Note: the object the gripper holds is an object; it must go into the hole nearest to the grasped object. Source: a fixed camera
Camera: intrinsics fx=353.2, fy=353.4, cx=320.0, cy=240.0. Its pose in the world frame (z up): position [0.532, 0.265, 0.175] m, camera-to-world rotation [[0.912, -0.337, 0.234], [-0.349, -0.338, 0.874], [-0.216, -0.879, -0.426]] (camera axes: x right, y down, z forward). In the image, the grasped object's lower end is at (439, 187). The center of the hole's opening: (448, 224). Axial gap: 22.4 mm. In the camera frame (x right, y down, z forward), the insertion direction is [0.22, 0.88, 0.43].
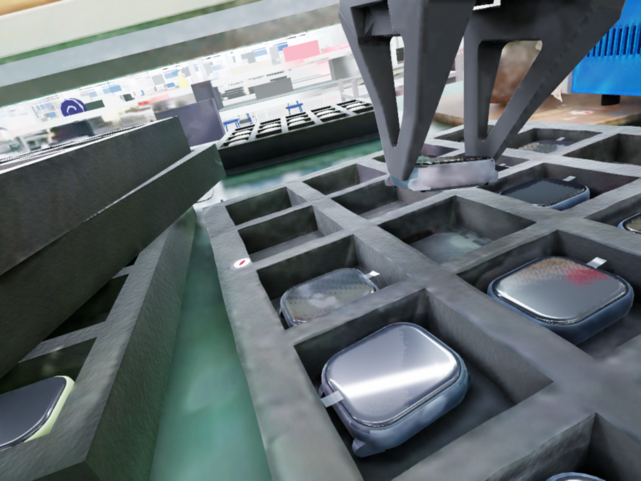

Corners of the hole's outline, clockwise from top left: (375, 225), (455, 195), (539, 222), (439, 265)
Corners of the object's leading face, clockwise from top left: (390, 188), (452, 181), (493, 186), (422, 195)
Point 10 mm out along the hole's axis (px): (447, 207)
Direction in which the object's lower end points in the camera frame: [0.07, 0.96, 0.26]
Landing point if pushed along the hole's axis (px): (442, 227)
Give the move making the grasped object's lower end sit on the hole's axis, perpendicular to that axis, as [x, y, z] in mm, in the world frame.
[4.4, 0.2, 0.0]
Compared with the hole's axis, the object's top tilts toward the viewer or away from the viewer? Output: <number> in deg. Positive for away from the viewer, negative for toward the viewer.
12.7
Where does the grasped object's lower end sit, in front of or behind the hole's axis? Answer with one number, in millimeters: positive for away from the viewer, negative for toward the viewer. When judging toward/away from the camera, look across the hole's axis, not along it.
-2.8
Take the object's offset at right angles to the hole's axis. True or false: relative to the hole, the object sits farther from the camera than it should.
False
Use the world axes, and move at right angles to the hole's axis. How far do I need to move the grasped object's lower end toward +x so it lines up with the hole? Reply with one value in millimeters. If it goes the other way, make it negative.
4.4
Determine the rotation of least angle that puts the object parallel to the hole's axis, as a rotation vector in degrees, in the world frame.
[7, -12, 0]
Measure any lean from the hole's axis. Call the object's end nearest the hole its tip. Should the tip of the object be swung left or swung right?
It should be swung right.
